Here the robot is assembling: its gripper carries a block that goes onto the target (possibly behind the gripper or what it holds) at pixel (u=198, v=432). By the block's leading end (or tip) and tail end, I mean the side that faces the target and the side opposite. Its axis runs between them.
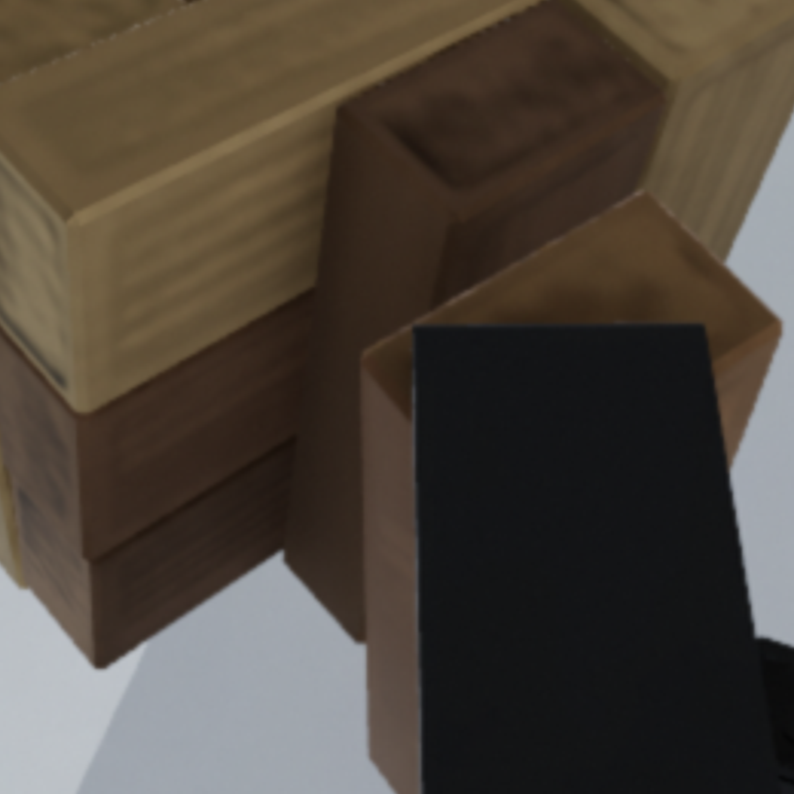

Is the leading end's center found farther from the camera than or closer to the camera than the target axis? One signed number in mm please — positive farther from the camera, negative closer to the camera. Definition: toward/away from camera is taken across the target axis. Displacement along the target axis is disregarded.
-2.7
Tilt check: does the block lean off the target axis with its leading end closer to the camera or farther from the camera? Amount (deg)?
4° farther
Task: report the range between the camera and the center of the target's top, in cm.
13.1 cm
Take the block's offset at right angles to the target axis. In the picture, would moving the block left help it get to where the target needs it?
Yes
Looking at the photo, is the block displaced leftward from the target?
No
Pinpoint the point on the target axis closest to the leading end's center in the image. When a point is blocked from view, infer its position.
(378, 630)
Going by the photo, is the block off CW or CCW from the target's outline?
It's off 7° CCW.
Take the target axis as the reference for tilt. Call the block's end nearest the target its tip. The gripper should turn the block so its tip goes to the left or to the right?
So the tip goes to the left.
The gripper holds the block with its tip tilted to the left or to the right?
The tip is tilted to the right.
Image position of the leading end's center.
(477, 524)
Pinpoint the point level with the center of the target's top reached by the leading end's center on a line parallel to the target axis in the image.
(290, 329)
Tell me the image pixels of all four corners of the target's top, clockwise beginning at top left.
(77, 423), (315, 286), (295, 438), (88, 569)
